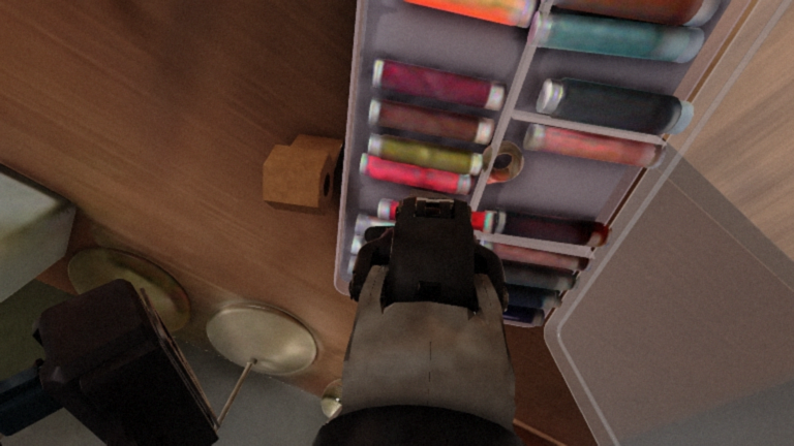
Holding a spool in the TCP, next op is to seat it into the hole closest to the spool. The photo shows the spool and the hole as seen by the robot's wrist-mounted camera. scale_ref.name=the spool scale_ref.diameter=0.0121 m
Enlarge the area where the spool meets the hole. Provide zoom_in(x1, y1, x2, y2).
zoom_in(320, 130, 440, 250)
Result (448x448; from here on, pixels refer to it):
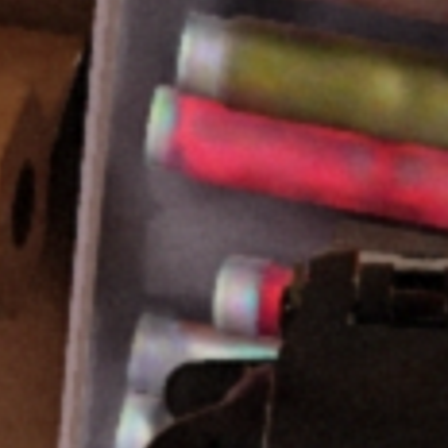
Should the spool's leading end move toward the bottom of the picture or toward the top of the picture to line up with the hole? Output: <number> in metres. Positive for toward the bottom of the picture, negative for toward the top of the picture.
-0.009
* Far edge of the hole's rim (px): (33, 207)
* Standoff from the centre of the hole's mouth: 0.032 m
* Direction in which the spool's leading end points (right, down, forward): [-0.97, -0.13, 0.20]
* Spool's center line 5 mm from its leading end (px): (257, 299)
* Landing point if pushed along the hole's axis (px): (16, 266)
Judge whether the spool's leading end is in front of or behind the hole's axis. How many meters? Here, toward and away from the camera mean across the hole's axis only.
Unclear from this view: probably between 0.002 m in front and 0.009 m behind. A closer look or another angle would help.
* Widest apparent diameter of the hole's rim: 91 px
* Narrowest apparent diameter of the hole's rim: 20 px
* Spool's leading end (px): (225, 295)
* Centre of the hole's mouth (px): (23, 204)
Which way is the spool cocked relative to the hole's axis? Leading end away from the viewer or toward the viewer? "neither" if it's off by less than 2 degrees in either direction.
Away
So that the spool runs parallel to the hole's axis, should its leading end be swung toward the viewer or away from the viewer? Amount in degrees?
Toward, 11.4 degrees
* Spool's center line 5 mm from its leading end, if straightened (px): (258, 299)
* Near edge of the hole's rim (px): (13, 202)
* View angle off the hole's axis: 77.2 degrees
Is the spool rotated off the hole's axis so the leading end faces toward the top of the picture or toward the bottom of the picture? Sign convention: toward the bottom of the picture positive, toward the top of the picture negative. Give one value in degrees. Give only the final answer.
+1.1
